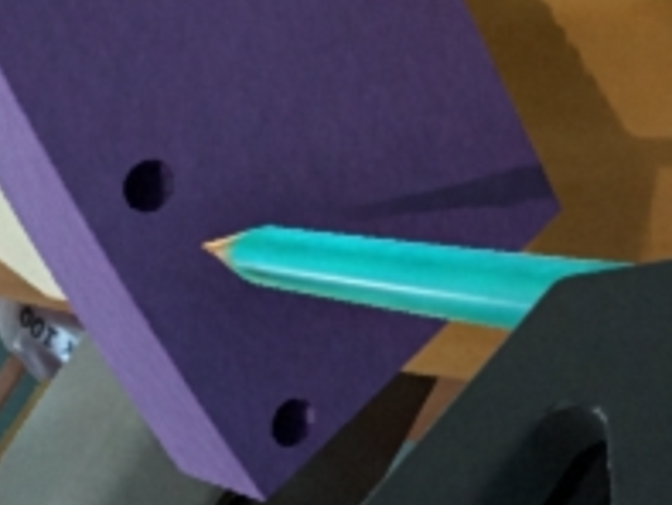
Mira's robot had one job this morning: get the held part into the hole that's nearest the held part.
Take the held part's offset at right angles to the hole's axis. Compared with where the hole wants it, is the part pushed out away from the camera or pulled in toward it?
Pushed out
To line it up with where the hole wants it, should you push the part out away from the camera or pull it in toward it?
Pull in
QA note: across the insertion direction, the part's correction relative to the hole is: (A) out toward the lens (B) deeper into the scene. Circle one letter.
A
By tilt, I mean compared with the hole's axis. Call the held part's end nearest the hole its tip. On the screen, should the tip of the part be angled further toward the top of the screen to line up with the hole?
No
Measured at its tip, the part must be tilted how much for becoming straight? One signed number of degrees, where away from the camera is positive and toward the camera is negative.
+1.9°
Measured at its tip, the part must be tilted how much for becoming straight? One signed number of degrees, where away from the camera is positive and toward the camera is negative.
+1.9°
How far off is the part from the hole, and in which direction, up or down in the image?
9 mm down
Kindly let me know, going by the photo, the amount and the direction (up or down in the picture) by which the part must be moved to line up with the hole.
Up, 9 mm
